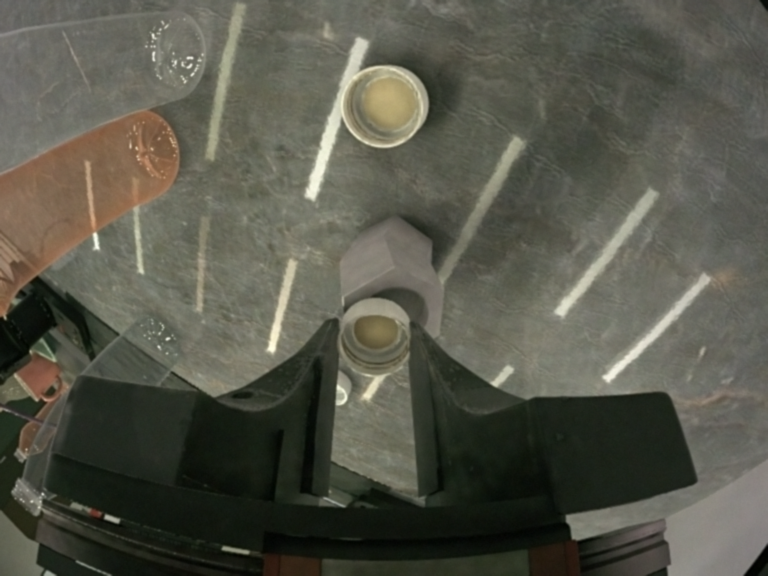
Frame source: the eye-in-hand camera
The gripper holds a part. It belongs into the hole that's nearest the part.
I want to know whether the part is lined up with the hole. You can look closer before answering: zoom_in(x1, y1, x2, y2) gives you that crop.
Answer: zoom_in(290, 230, 460, 400)
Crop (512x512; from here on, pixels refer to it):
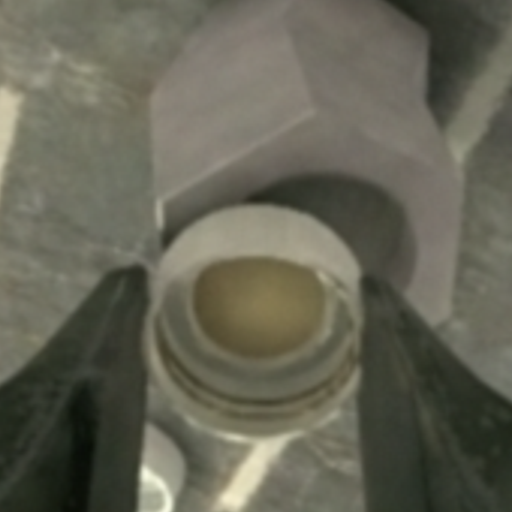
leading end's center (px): (259, 296)
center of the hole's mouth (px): (313, 264)
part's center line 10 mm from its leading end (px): (257, 334)
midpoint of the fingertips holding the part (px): (256, 268)
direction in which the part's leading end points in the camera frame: [0.00, -0.40, 0.92]
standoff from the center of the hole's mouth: 4.4 mm
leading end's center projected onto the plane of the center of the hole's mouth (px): (255, 277)
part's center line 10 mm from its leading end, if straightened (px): (268, 340)

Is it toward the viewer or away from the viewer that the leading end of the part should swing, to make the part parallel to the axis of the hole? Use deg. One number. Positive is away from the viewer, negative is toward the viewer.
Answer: -8

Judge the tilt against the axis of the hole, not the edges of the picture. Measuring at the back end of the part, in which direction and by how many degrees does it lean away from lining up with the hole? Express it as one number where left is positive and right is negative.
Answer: +7°
